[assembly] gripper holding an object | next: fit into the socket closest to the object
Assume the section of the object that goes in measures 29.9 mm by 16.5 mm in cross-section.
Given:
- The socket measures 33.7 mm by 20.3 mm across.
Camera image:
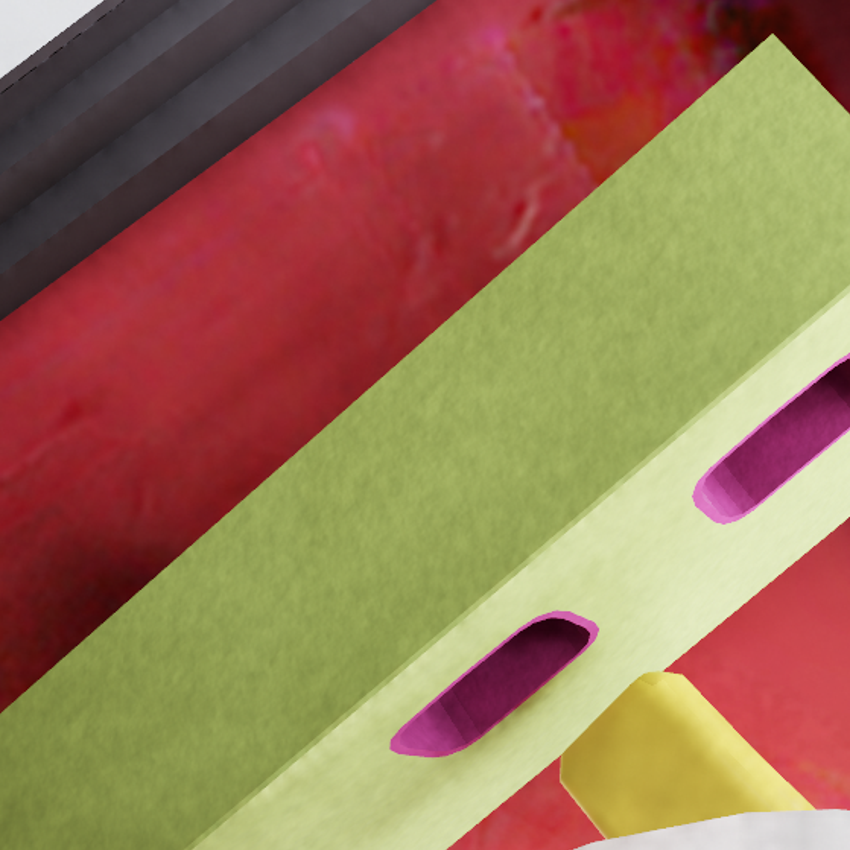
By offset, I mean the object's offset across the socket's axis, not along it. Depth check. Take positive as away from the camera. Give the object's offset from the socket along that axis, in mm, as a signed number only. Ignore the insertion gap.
+7.5
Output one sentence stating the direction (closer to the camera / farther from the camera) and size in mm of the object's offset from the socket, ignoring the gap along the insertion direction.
The object is 7.5 mm farther from the camera.
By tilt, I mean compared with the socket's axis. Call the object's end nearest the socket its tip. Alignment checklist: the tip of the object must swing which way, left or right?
right
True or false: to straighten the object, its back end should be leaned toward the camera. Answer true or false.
true
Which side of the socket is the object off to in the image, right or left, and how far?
Right, 12.9 mm
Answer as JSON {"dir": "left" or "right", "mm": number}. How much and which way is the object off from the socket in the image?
{"dir": "right", "mm": 12.9}
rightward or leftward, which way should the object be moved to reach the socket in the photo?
leftward
